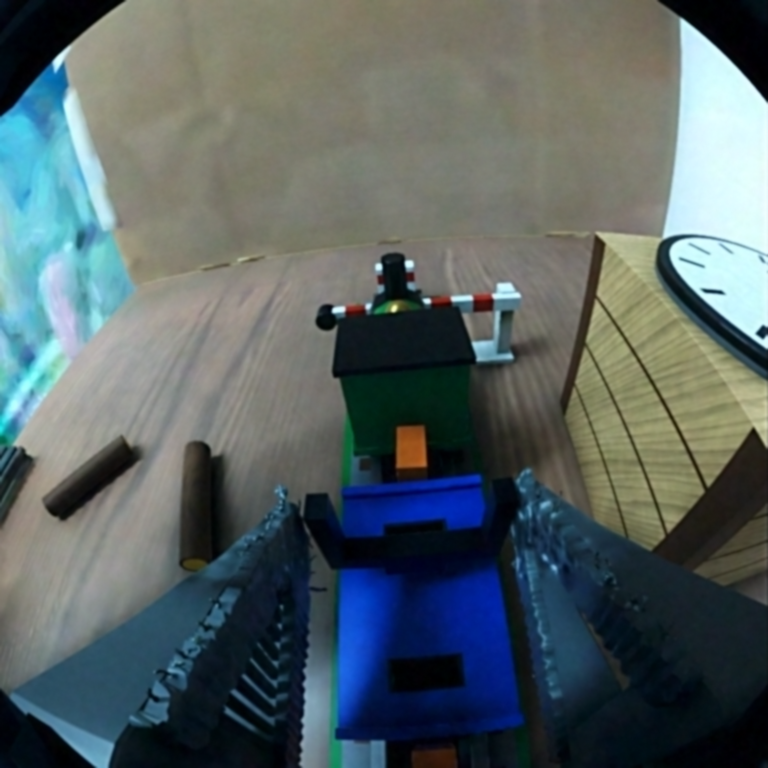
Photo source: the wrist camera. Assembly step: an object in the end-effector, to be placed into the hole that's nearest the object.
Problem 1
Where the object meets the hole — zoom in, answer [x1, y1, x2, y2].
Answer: [330, 440, 530, 640]
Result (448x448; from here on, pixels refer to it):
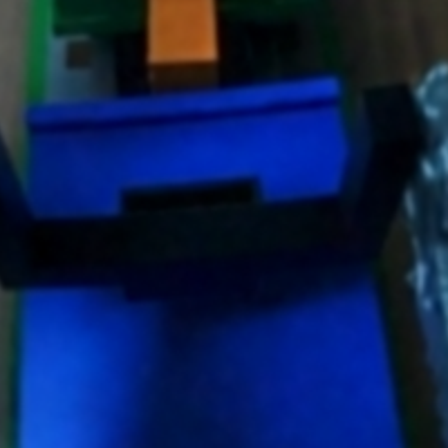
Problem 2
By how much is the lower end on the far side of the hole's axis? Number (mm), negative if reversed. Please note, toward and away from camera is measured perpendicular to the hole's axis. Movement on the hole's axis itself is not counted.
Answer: -14.8
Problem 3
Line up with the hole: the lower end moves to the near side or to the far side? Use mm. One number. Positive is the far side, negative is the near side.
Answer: 14.8
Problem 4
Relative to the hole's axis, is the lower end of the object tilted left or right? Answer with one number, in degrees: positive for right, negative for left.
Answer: 0
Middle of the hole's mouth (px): [191, 213]
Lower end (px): [191, 279]
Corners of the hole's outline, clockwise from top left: [125, 192], [253, 181], [260, 232], [127, 244]
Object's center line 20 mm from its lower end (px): [187, 224]
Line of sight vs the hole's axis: 26°
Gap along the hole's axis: 6.8 mm
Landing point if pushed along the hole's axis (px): [193, 294]
